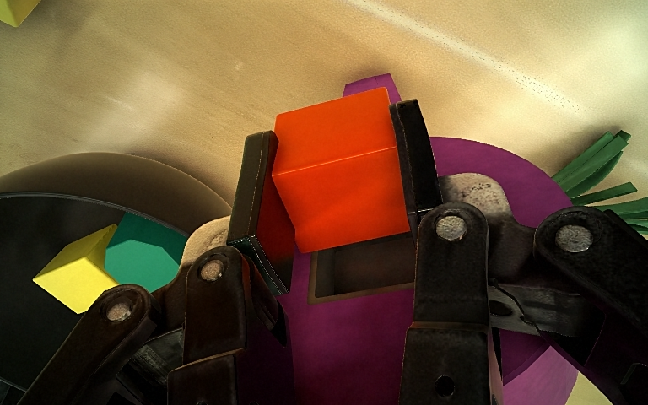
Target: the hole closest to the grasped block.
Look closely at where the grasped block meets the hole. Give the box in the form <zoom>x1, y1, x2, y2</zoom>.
<zoom>220, 110, 460, 350</zoom>
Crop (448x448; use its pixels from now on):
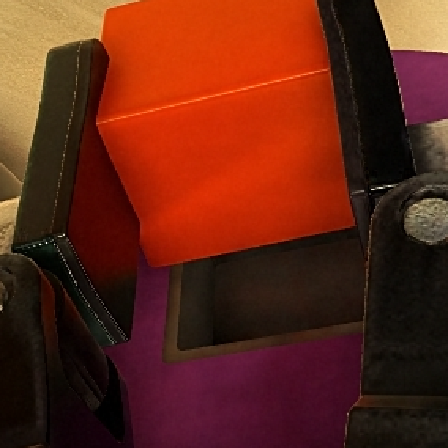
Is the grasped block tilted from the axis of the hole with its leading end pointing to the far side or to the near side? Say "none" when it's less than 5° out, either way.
none
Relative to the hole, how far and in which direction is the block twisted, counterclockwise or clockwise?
It's twisted 3° counterclockwise.
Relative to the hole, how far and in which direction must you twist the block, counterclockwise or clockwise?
Twist it 3° clockwise.
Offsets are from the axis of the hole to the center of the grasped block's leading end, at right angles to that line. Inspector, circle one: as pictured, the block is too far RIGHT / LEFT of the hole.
Left
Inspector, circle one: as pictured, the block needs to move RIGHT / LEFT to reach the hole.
Right
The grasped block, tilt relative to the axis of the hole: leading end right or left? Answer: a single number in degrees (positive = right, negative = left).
-1
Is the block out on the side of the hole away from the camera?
Yes
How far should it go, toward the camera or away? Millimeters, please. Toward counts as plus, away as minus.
+10.0 mm
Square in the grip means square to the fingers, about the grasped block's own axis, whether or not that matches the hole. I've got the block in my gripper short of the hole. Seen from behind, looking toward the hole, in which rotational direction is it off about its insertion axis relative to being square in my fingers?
Counter-clockwise
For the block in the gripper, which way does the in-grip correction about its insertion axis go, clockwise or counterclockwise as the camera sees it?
clockwise
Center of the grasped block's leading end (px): (253, 180)
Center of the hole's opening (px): (290, 247)
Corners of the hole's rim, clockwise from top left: (187, 197), (390, 155), (421, 311), (176, 351)
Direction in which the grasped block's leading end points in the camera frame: [0.28, 0.75, 0.60]
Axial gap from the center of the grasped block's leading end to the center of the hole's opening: 6.7 mm
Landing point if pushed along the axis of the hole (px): (263, 211)
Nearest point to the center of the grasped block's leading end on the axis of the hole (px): (279, 216)
